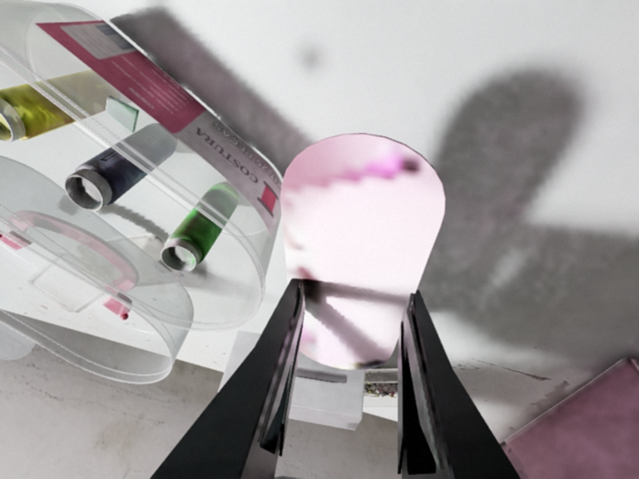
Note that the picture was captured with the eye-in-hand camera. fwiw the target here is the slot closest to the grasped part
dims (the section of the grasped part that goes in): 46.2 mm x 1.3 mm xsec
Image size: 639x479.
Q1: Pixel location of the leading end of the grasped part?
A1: [338, 367]
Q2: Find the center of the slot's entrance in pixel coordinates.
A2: [304, 372]
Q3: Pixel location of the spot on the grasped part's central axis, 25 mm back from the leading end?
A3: [341, 344]
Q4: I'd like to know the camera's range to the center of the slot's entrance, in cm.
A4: 21.3 cm
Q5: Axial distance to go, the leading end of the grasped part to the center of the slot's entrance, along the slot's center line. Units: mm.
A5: 27 mm
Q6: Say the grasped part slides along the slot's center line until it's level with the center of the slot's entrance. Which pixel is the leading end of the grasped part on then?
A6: [335, 382]
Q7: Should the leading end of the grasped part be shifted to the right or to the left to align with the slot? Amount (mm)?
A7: 19 mm left
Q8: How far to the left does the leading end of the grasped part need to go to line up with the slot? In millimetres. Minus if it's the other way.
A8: +19
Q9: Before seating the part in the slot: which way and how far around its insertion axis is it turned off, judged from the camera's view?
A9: clockwise 2°
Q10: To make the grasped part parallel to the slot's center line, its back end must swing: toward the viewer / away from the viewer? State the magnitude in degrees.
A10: 7° toward
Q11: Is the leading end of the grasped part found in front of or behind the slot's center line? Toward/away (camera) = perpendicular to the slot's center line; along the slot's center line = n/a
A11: in front
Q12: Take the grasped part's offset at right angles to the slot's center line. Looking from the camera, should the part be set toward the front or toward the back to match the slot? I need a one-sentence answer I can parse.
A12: It should be set toward the back.
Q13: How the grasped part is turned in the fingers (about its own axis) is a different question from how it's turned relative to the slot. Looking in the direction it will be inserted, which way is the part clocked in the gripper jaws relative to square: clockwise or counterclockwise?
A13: Clockwise
